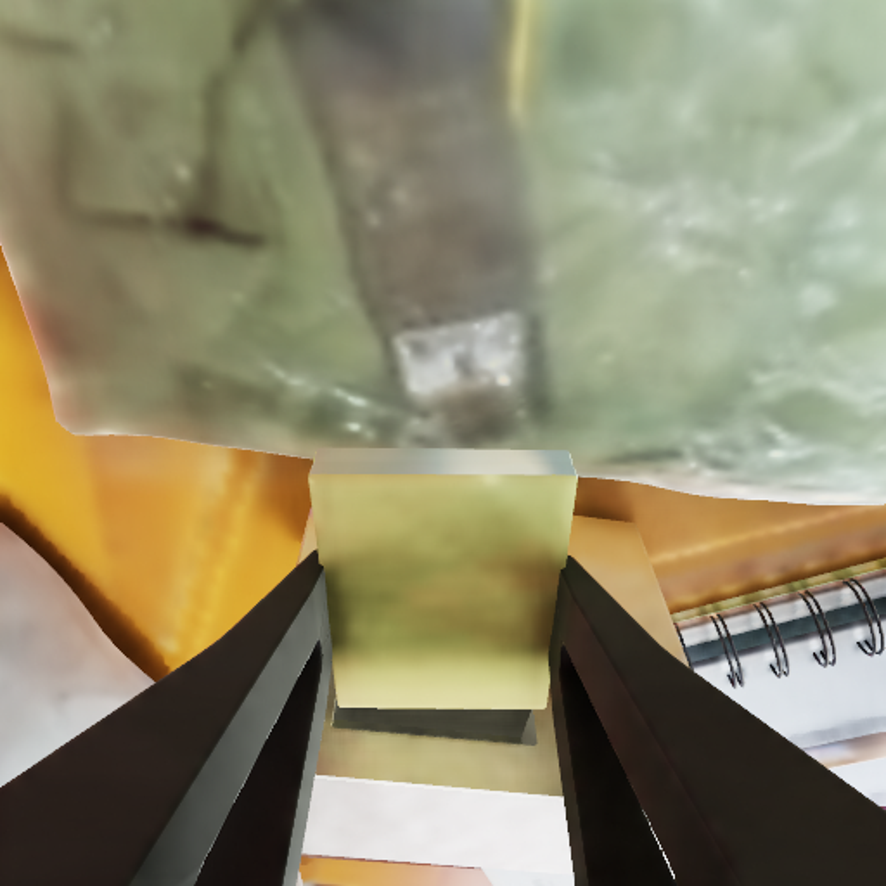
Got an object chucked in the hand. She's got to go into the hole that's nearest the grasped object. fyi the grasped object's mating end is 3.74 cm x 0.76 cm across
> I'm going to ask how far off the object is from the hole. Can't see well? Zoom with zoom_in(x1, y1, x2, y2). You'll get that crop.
zoom_in(200, 390, 640, 830)
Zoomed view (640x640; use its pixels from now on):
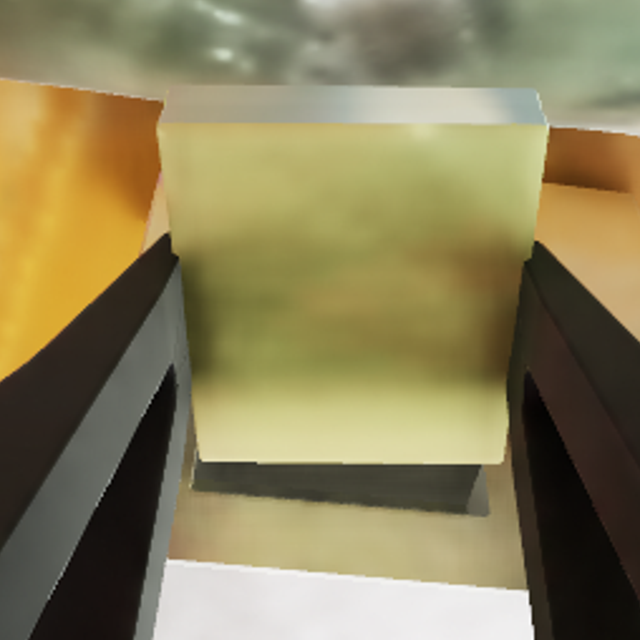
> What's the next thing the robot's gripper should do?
Tilt the object's tail end 9° to the right, pivoting on its leading end. Then push it straight in.
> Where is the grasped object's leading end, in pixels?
(351, 441)
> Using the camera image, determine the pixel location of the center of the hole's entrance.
(342, 475)
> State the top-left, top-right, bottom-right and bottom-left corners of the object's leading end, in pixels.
(207, 415), (496, 417), (503, 468), (199, 466)
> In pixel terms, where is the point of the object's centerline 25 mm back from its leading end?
(352, 296)
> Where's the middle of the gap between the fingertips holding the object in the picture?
(351, 275)
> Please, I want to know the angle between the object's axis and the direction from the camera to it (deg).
38
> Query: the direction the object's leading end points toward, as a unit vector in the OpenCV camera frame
[-0.01, 0.85, 0.53]
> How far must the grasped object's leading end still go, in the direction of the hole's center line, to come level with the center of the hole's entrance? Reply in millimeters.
7.2 mm
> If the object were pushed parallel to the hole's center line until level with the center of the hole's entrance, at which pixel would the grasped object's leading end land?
(342, 476)
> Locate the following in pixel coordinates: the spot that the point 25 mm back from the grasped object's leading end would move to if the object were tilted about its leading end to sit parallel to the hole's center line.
(386, 301)
